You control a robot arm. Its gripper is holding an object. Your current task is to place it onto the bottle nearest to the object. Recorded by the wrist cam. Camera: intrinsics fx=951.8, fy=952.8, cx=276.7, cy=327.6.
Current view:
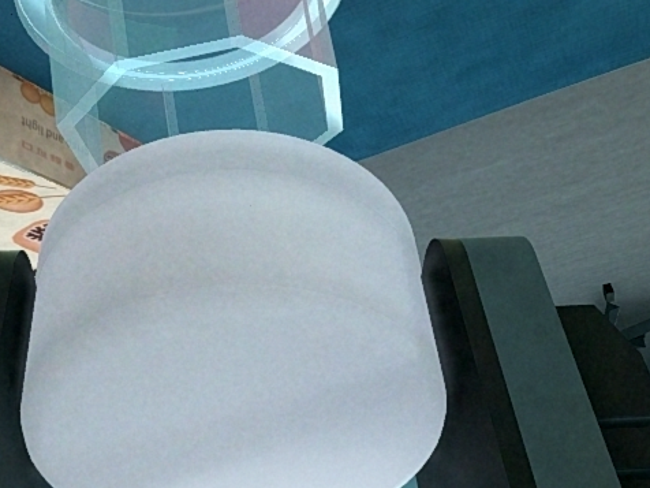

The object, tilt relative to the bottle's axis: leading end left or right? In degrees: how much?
4 deg right

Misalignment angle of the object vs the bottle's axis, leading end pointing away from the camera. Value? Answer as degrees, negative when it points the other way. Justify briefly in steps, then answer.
If it were straight, the object would be seen about 67° from end-on
It's seen about 47° from end-on
Its rear end leans 67 - 47 = 20° closer to the camera, so its leading end points farther from the camera
So: +20
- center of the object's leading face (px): (229, 279)
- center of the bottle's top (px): (207, 129)
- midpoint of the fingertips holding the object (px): (234, 381)
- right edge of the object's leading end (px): (415, 262)
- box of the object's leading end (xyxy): [38, 128, 416, 391]
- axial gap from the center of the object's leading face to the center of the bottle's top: 14.9 mm
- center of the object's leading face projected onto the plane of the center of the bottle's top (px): (207, 128)
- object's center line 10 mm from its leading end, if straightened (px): (246, 390)
